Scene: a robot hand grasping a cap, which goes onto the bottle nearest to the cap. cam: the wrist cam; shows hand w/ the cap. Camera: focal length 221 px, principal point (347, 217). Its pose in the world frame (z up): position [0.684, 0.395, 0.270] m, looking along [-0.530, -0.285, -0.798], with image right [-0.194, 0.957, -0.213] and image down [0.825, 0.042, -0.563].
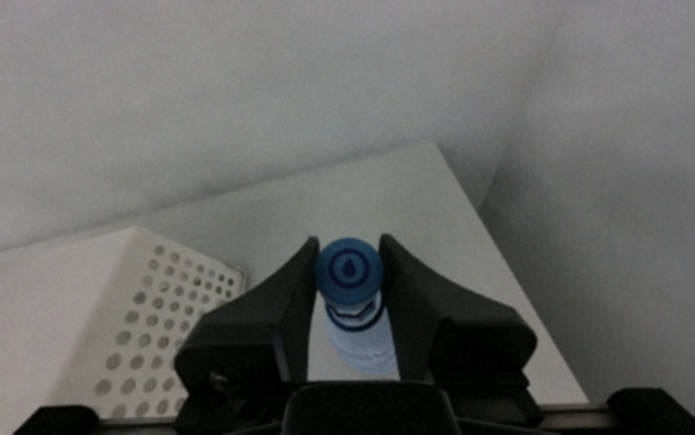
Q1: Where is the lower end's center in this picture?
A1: (348, 276)
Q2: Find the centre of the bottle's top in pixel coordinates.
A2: (349, 291)
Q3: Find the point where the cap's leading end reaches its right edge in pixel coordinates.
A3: (380, 276)
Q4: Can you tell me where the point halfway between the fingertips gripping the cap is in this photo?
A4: (348, 254)
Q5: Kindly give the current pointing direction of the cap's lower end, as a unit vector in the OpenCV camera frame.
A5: [-0.01, 0.52, 0.85]
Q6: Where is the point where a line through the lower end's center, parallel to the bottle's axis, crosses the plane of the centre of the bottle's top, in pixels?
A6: (350, 279)
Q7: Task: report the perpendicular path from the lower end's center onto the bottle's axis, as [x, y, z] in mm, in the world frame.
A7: [5.6, 0.7, 0.0]
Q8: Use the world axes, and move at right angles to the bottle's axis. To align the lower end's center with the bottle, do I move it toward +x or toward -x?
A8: +x
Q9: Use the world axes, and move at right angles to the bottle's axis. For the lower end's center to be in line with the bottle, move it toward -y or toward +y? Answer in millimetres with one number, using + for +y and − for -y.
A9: 1
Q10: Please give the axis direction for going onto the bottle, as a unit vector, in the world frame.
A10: [0.00, 0.00, -1.00]
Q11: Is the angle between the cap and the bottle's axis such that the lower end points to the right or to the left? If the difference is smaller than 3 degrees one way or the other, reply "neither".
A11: left
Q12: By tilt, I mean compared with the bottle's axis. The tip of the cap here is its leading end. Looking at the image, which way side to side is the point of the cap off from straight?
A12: Left
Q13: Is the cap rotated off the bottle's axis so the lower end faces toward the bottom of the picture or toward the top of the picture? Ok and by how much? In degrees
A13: up, 4 degrees
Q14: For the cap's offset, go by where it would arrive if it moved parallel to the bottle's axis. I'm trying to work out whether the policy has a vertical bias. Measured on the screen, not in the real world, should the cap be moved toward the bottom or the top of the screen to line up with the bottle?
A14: Bottom
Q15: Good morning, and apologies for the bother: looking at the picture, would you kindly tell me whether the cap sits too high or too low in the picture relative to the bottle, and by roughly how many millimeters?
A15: Too high, by 6 mm
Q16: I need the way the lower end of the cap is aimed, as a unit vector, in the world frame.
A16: [-0.02, -0.23, -0.97]
